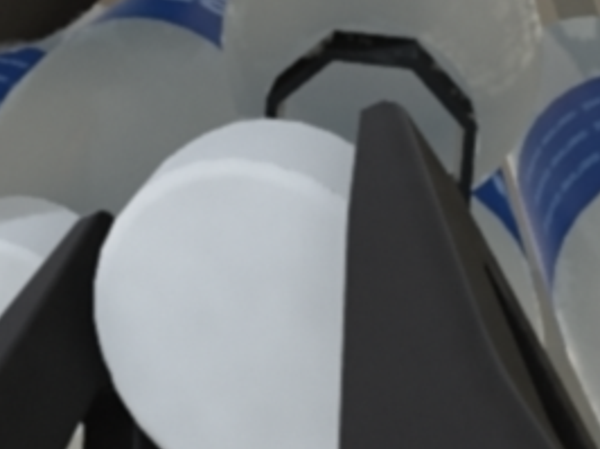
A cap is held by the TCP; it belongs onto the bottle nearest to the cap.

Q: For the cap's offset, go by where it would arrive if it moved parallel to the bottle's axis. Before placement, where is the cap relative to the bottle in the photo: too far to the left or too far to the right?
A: It's too far to the left.
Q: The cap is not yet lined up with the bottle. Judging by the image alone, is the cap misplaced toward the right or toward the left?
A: Toward the left
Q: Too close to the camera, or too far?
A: Too far.
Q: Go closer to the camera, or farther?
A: Closer.
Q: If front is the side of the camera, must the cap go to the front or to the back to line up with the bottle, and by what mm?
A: To the front, 7.0 mm.
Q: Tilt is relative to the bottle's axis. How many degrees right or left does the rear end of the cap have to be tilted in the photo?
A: 6° right.
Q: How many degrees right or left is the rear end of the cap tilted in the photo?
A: 6° left.
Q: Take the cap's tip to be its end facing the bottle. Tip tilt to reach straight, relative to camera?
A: 3° toward the camera.
